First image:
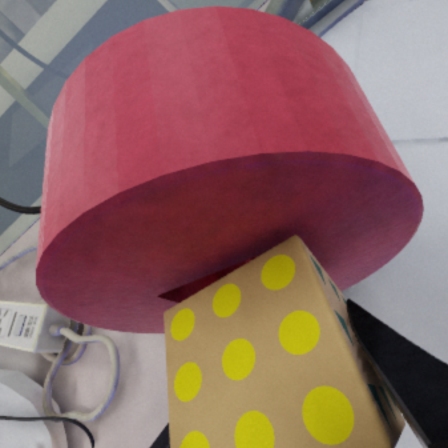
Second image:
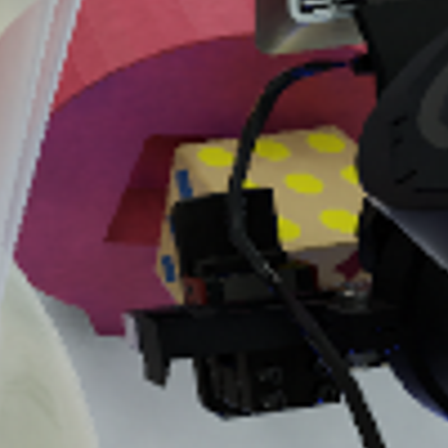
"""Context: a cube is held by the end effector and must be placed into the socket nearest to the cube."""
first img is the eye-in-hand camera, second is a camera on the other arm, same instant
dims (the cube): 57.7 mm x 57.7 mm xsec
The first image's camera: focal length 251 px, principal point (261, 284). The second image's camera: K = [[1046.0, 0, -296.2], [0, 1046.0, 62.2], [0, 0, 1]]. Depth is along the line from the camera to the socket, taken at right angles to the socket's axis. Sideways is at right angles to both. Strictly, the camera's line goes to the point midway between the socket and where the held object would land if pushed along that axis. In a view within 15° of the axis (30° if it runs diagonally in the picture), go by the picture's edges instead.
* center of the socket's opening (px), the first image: (249, 289)
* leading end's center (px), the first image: (263, 300)
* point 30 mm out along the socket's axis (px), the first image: (263, 352)
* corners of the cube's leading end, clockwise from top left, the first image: (161, 310), (296, 231), (342, 293), (245, 338)
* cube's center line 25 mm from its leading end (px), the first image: (279, 357)
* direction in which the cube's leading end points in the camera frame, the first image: [-0.24, -0.82, 0.52]
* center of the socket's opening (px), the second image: (202, 193)
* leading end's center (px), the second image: (241, 200)
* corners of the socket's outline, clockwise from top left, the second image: (147, 134), (312, 139), (251, 247), (102, 243)
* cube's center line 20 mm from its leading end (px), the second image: (272, 235)
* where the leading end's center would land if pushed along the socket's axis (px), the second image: (230, 180)
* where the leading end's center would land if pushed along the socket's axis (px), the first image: (258, 279)
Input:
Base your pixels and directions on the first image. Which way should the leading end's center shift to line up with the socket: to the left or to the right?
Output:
left
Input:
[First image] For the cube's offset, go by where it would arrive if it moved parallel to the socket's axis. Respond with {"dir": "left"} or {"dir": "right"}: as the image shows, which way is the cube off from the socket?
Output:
{"dir": "right"}
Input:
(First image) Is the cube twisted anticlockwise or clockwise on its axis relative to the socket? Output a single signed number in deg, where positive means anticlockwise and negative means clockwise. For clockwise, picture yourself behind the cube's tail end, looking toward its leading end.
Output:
7
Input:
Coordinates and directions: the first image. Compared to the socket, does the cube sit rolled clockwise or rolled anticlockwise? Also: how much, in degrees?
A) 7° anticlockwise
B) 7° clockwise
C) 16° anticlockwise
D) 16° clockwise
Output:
A
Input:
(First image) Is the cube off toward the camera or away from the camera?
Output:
toward the camera
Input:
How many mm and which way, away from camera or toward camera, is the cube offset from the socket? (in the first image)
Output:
9.9 mm toward the camera.
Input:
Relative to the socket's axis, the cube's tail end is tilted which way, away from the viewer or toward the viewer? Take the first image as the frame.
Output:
toward
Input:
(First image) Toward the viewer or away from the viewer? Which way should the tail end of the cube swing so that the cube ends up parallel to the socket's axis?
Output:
away
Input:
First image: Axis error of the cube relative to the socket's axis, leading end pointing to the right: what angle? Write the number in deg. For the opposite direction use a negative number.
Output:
-2
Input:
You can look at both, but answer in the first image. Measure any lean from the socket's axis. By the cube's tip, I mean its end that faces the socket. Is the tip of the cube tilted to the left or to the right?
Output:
The tip is tilted to the left.
